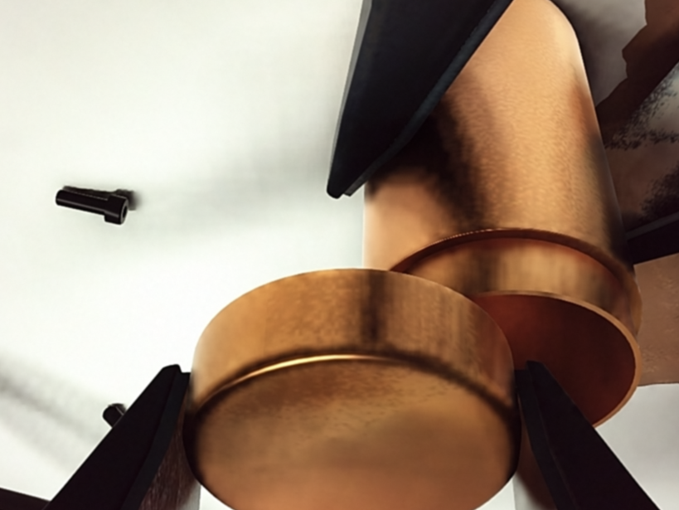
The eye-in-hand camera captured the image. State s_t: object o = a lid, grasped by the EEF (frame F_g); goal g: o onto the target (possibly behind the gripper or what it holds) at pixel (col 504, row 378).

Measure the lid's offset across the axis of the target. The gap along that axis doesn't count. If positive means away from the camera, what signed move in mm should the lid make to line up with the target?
+9.5 mm

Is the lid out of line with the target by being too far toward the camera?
Yes

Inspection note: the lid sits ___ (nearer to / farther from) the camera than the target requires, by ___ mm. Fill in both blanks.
Nearer to, 9.5 mm

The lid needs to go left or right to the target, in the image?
Right
